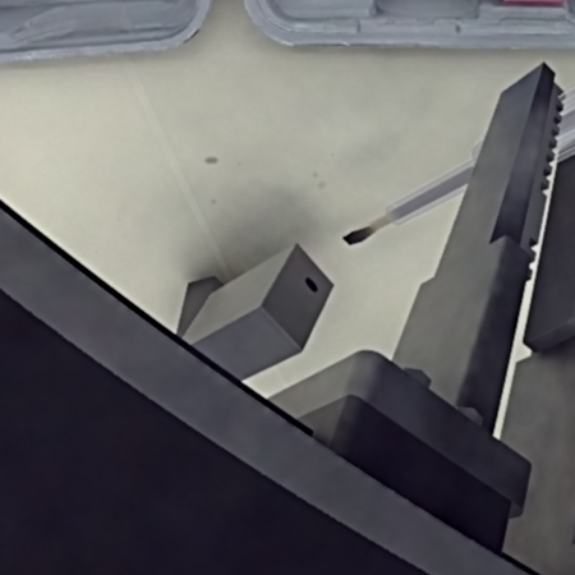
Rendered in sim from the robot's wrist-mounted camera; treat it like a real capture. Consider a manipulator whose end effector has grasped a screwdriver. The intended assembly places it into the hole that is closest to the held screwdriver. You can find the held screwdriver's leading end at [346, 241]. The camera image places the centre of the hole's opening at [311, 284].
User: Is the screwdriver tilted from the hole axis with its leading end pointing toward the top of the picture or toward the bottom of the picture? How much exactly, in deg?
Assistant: 1° up

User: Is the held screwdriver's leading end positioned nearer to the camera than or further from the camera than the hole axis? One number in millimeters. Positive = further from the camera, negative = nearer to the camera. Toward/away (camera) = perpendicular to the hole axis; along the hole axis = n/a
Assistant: 2.7

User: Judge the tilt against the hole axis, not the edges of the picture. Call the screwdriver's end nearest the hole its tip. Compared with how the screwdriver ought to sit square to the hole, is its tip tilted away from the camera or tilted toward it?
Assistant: Away from the camera

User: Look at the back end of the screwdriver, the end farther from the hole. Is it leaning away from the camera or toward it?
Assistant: Toward it

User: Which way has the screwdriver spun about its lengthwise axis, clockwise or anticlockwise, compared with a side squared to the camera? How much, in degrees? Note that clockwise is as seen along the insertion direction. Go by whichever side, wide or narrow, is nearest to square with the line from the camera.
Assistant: Unclear from this view: somewhere between 2° clockwise and 33° anticlockwise. I'd look again from closer, or from another side.

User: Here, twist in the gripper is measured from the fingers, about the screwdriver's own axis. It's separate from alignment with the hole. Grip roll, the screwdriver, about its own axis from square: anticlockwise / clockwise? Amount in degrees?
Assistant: Can't tell exactly from this view: probably between 27° clockwise and 7° anticlockwise. A closer look or another angle would help.

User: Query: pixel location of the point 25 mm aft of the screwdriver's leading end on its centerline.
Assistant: [399, 212]

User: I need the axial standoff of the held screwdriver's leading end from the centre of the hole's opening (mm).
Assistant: 15.8

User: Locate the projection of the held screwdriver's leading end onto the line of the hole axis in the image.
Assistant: [352, 262]

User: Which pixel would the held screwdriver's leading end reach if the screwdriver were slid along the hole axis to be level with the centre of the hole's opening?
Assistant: [306, 264]

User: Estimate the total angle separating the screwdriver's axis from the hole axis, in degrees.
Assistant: 20
